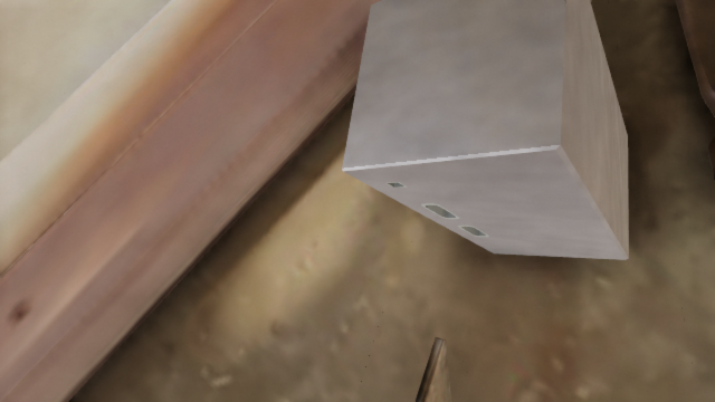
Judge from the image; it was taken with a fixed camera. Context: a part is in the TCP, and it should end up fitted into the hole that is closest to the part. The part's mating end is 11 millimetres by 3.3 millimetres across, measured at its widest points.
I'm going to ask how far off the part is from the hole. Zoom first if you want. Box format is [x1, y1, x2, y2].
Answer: [320, 150, 560, 390]
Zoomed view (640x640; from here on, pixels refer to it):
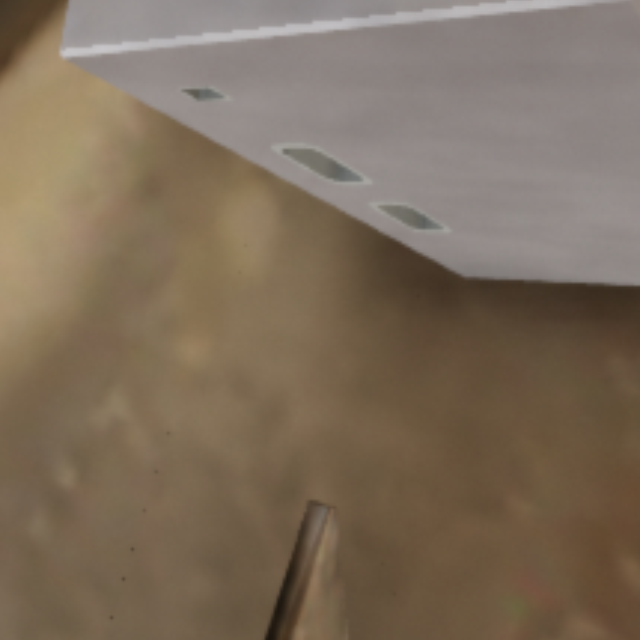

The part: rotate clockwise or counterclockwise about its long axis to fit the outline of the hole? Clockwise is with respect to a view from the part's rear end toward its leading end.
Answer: clockwise

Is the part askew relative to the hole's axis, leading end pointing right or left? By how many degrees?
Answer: 1° right

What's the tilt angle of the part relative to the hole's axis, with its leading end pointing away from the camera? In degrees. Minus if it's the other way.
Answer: -4

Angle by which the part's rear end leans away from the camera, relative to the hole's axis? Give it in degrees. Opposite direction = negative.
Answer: 4

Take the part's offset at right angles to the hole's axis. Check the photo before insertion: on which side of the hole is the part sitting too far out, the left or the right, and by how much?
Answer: The right, 3.0 mm

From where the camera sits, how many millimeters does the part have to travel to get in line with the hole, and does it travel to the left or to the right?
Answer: 3.0 mm, to the left
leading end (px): [322, 503]
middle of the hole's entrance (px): [323, 165]
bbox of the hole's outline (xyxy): [281, 148, 363, 181]
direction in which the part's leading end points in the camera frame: [0.16, -0.97, 0.18]
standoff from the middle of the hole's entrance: 29.8 mm
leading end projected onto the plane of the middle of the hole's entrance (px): [357, 161]
